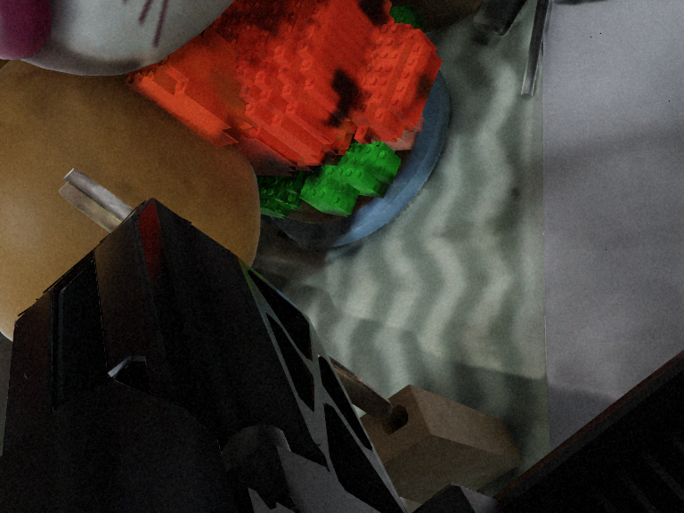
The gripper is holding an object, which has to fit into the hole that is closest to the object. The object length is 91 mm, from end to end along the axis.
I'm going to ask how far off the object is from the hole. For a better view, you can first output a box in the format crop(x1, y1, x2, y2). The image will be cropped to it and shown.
crop(320, 360, 420, 460)
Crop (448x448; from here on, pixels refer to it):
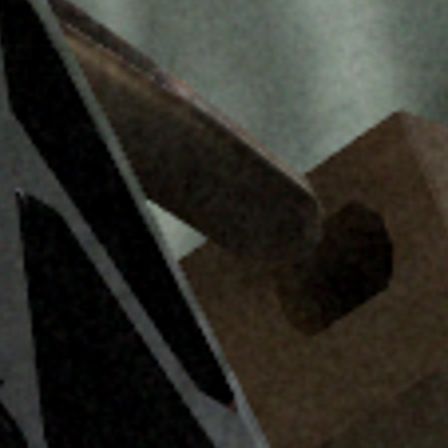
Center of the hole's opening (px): [333, 268]
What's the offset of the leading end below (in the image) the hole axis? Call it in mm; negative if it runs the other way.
-0.8
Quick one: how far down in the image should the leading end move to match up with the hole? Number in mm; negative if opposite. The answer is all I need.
0.8
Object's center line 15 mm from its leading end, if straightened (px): [141, 191]
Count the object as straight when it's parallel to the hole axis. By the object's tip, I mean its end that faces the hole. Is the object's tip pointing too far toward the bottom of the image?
Yes
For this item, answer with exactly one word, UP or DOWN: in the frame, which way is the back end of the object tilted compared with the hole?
UP
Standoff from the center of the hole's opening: 0.4 mm
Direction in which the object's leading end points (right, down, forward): [0.63, 0.56, 0.54]
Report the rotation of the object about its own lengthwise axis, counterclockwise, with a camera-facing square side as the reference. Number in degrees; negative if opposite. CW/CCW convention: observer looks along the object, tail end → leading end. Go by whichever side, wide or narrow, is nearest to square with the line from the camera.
-31
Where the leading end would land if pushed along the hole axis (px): [308, 244]
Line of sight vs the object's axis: 45 deg
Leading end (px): [304, 242]
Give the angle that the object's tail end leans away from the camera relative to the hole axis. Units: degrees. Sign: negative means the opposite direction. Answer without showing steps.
9
